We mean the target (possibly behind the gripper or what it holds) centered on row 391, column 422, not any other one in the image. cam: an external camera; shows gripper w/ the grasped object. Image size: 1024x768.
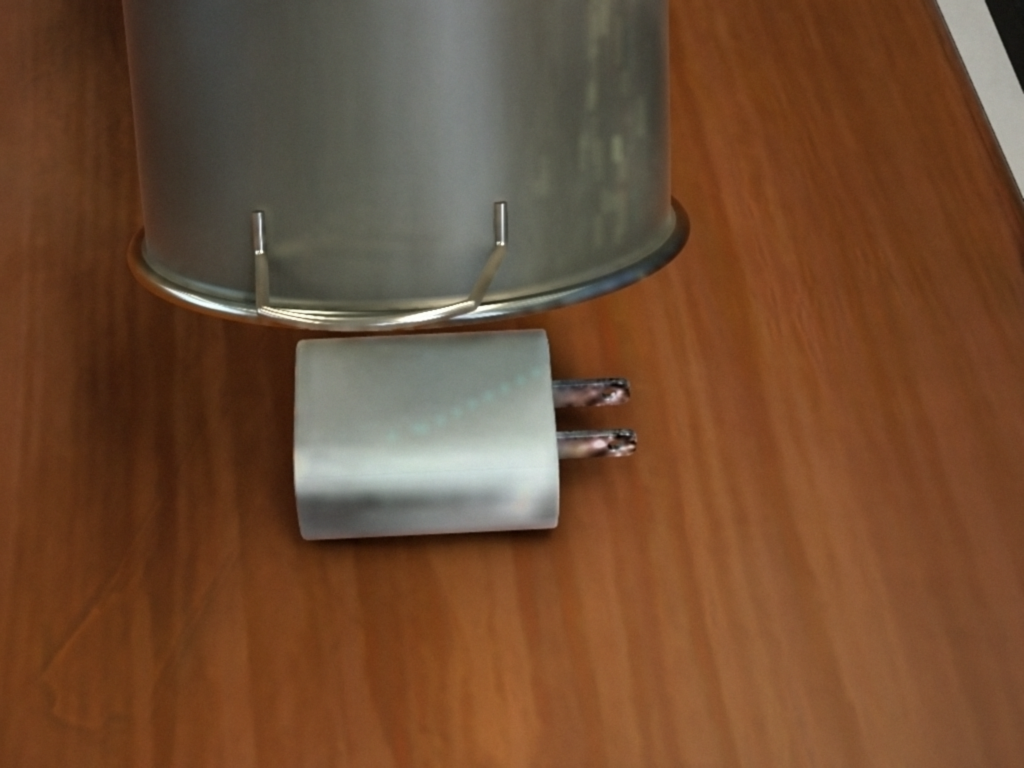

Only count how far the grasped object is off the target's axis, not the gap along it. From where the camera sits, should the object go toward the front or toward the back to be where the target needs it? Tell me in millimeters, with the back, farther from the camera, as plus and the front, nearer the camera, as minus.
-5 mm
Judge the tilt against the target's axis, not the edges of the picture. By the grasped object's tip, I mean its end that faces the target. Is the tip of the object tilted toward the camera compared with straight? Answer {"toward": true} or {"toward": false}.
{"toward": true}
